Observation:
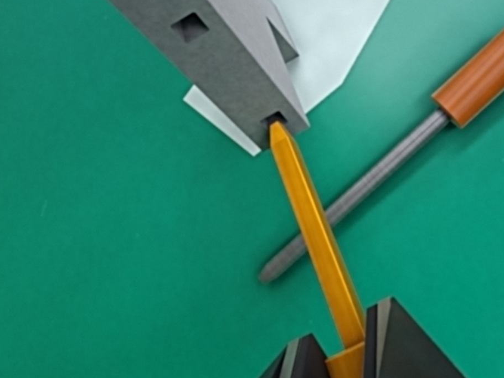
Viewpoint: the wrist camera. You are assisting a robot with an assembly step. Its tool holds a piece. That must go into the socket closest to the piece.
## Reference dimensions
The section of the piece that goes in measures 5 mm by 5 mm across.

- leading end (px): (275, 124)
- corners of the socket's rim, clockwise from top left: (258, 121), (278, 110), (288, 121), (269, 132)
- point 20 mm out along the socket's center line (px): (296, 185)
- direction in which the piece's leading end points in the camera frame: [-0.34, -0.80, 0.50]
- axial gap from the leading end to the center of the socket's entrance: 3 mm
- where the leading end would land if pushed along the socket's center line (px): (273, 116)
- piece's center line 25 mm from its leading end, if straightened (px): (305, 209)

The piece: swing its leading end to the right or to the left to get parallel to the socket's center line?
right

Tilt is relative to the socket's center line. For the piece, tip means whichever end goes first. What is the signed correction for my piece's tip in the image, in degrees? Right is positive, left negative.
2°

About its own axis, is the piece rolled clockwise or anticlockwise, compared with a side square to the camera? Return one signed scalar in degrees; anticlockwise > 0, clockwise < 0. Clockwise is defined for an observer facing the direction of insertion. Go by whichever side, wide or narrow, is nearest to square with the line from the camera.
19

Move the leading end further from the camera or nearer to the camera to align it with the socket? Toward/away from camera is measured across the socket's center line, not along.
further

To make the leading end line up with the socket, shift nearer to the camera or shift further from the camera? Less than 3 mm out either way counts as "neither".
neither

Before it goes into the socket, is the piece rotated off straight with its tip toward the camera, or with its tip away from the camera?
It's rotated with its tip toward the camera.

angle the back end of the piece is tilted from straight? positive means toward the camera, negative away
-8°
